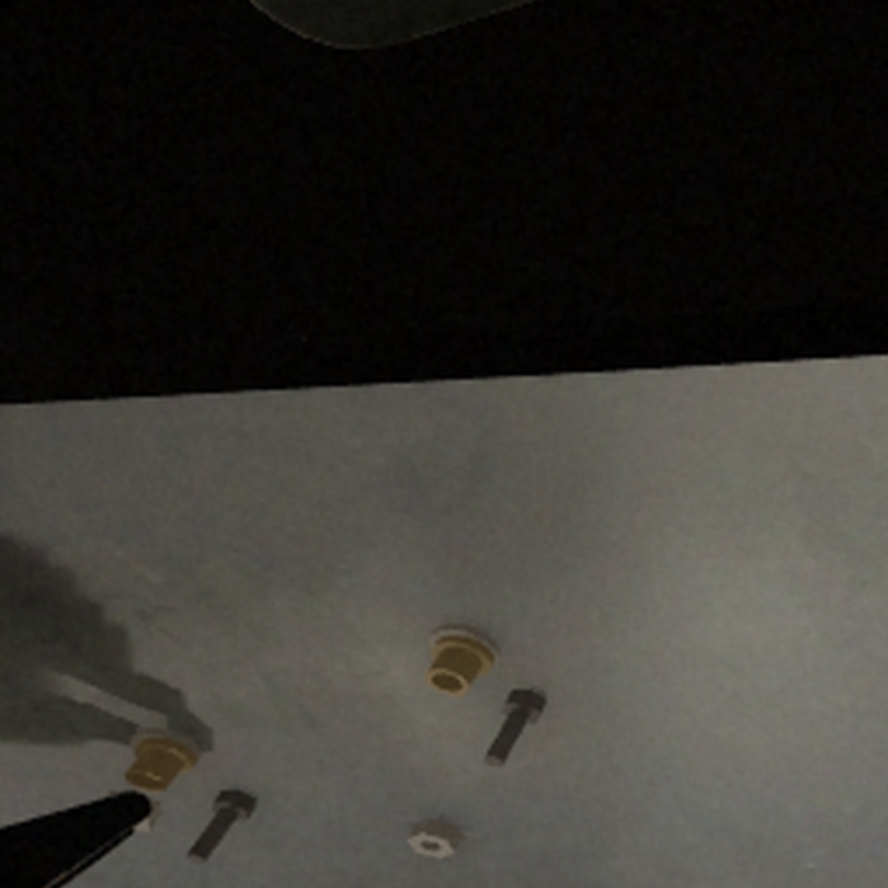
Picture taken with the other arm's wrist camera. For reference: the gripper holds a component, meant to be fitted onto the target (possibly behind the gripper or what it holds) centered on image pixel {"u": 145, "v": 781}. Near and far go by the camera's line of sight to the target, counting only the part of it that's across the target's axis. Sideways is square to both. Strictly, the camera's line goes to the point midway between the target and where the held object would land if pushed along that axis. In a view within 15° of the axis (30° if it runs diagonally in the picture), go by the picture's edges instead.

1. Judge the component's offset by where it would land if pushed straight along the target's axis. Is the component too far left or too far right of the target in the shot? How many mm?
Right, 1.4 mm
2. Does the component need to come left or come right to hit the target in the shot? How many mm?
Left, 1.4 mm
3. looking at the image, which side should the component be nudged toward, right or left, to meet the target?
left
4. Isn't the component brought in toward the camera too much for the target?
Yes
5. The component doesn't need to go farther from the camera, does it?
Yes, it does.
